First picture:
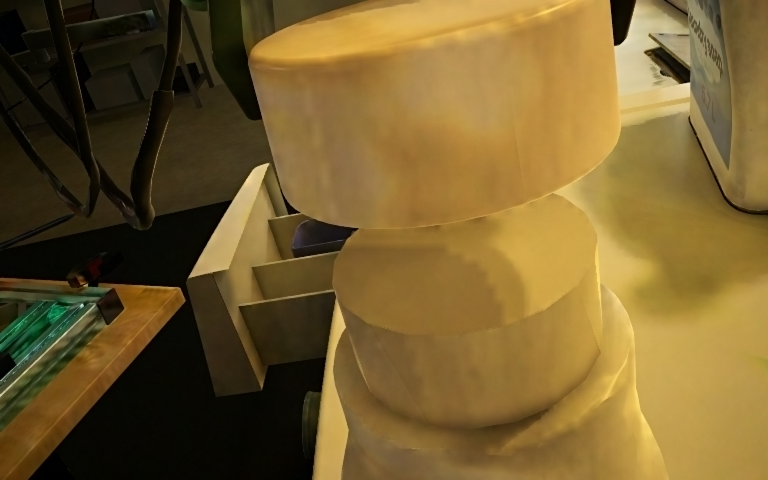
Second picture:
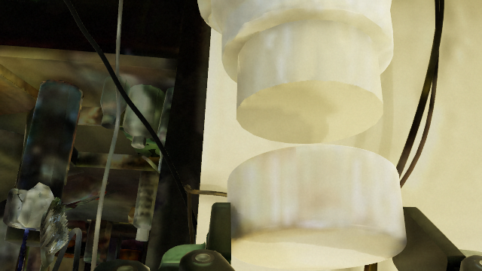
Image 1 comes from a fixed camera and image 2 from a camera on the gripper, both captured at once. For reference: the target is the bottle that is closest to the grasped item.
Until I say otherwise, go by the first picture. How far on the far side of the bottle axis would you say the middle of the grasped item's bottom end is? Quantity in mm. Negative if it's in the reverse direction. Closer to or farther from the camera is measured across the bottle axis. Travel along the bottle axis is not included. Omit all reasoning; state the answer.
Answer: -5
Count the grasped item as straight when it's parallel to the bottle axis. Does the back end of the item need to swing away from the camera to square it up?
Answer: No
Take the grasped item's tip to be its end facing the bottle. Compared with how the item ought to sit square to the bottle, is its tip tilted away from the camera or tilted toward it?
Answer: Toward it
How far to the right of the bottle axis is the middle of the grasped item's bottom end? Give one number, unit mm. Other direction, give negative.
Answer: 1
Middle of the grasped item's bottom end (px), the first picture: (446, 154)
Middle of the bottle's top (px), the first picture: (459, 247)
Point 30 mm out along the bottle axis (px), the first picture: (434, 115)
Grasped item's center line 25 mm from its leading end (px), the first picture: (420, 17)
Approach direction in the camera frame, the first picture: [0.21, 0.83, 0.52]
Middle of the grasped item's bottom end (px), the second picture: (310, 180)
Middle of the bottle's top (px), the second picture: (308, 116)
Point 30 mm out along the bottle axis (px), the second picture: (311, 193)
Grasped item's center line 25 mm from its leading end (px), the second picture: (314, 247)
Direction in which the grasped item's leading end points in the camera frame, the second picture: [0.01, -0.88, 0.47]
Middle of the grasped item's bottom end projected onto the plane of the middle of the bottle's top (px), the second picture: (308, 122)
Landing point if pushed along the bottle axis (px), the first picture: (465, 258)
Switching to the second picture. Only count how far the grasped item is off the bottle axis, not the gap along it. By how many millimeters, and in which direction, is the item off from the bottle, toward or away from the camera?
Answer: 5 mm away from the camera
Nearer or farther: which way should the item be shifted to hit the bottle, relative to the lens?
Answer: Nearer
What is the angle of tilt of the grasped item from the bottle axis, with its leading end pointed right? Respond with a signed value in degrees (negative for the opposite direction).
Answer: -1.0
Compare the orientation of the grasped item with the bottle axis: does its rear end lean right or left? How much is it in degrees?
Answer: Right, 1.0°
